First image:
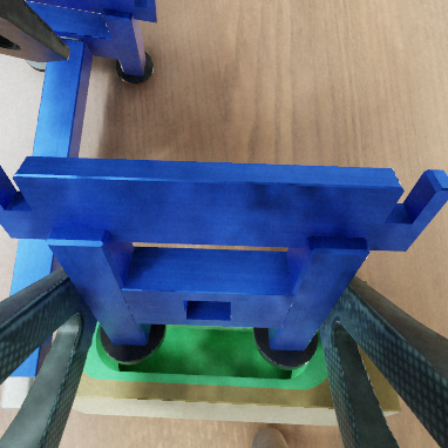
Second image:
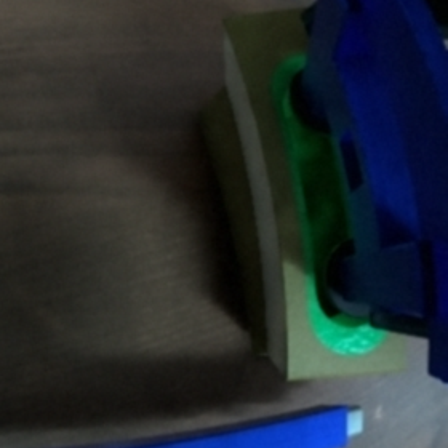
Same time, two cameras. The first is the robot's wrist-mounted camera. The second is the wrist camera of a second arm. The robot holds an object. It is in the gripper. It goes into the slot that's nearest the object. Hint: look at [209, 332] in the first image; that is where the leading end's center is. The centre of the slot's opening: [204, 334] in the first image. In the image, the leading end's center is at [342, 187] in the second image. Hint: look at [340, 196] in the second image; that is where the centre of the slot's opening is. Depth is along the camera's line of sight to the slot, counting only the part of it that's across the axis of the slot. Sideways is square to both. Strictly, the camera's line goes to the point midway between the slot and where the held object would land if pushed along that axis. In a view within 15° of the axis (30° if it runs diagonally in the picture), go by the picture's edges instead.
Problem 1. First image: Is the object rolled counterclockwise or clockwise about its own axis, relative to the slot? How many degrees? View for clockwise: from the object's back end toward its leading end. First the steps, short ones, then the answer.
Across its leading end, its midline runs from [103, 328] to [315, 335]
Matched to the slot, that would run from [104, 327] to [315, 336]
So it's rolled about 1° counterclockwise
Answer: 1° counterclockwise
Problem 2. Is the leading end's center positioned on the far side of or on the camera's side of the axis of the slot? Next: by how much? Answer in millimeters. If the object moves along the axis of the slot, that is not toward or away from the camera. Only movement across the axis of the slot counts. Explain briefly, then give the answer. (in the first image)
The first image: leading end at [209, 332], slot at [204, 334]
The second image: leading end at [342, 187], slot at [340, 196]
Let g be the gap along the axis, d the offset away from the first image's camera, and s the offset to the right in the first image
s ≈ 1.8 mm
In the first image it looks 0.7 mm out along the axis: 0.26 g + 0.96 d - 0.03 s = 0.7
In the second image it looks 2.2 mm out along the axis: 0.33 g - 0.88 d + 0.34 s = 2.2
Solving: g = 4.0 mm, d = -0.3 mm
Answer: 0.3 mm to the camera's side
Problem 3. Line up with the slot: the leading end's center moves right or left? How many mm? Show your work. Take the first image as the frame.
Leading end at [209, 332], slot at [204, 334]
Gap along the axis ≈ 4.0 mm
Pushed straight in, it lands at [209, 335]
Its miss has a component of 5.0 px right
Scale that way ≈ 2.79 px/mm
Offset = 5.0 / 2.79 = 1.8 mm
Answer: 1.8 mm left
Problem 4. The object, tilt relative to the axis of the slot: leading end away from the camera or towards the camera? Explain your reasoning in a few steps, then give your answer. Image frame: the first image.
Leading end at [209, 332]
50 mm back along its center line: [209, 259]
If it were straight, that would be at [209, 268]
The difference has a component of 9.2 px away from the camera
At about 3.95 px/mm, that's 9.2 / 3.95 = 2.3 mm
Its back end leans asin(2.3 / 50) = 3° that way, so its leading end points towards the camera
Answer: Towards
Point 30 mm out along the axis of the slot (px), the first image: [203, 304]
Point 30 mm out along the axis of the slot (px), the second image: [369, 174]
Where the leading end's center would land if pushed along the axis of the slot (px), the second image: [339, 190]
